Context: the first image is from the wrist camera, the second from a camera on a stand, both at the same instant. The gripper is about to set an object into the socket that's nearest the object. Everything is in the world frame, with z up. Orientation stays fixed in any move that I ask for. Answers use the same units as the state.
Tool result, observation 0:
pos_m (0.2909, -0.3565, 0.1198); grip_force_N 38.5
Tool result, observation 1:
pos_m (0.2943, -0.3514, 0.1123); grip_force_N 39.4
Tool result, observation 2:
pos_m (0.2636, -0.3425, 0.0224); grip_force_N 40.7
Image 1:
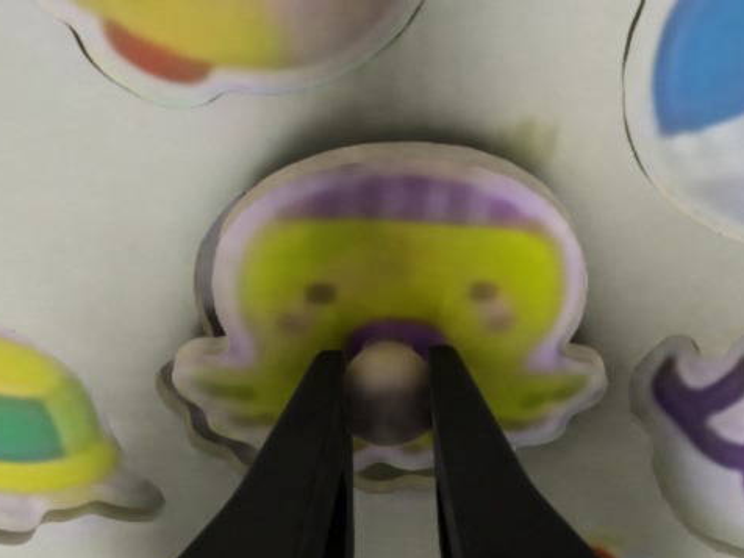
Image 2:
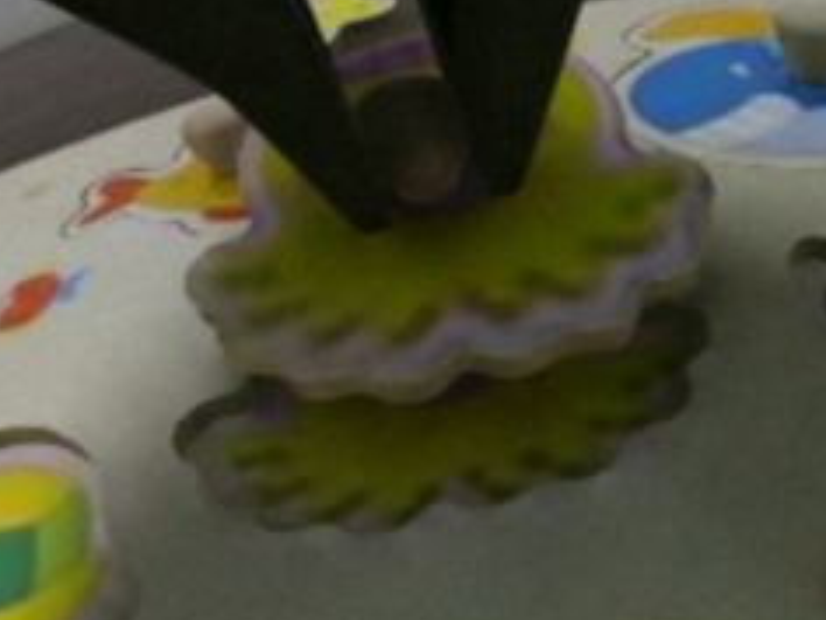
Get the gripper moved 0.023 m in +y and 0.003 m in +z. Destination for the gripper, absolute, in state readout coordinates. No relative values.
(0.2636, -0.3195, 0.0254)

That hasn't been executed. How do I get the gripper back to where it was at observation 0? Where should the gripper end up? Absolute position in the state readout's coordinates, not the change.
(0.2909, -0.3565, 0.1198)

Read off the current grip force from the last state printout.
40.7 N

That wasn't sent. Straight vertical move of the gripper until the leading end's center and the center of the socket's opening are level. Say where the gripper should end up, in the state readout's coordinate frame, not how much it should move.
(0.2636, -0.3425, 0.0111)
